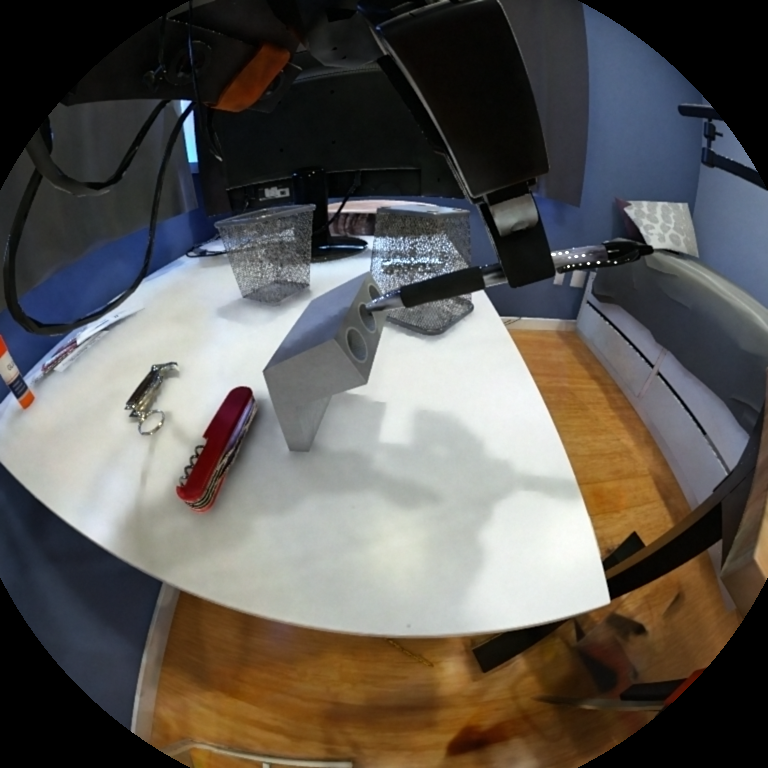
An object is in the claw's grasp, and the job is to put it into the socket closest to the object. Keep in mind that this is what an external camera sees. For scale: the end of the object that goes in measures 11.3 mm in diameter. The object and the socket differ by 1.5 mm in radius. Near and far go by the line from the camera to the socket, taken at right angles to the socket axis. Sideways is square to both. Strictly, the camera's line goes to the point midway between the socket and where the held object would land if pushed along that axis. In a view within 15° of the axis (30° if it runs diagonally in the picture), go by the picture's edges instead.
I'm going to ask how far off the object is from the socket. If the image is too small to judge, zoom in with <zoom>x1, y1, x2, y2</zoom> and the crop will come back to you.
<zoom>310, 220, 430, 340</zoom>
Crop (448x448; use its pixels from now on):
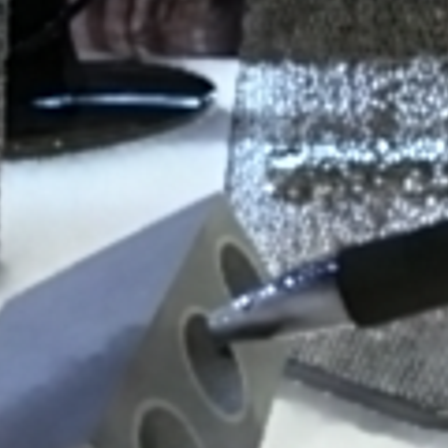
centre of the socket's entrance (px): x=215, y=363
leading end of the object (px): x=215, y=329
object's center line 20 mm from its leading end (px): x=356, y=288
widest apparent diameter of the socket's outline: 109 px
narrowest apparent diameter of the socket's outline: 45 px
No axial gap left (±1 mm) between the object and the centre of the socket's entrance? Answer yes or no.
yes
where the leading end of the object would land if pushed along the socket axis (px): x=210, y=331
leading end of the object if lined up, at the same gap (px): x=220, y=361
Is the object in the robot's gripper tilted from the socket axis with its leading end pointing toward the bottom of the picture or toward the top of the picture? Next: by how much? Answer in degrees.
7 degrees up
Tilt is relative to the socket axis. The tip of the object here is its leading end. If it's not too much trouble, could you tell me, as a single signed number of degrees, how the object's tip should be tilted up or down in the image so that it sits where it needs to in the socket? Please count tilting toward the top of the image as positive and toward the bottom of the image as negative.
-7°
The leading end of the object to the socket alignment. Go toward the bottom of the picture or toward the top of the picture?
down
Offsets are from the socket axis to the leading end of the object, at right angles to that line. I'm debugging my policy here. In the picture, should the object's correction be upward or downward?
Downward
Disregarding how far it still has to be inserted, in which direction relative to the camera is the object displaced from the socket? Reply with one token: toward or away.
away
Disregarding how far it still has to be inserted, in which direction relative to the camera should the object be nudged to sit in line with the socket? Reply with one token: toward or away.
toward
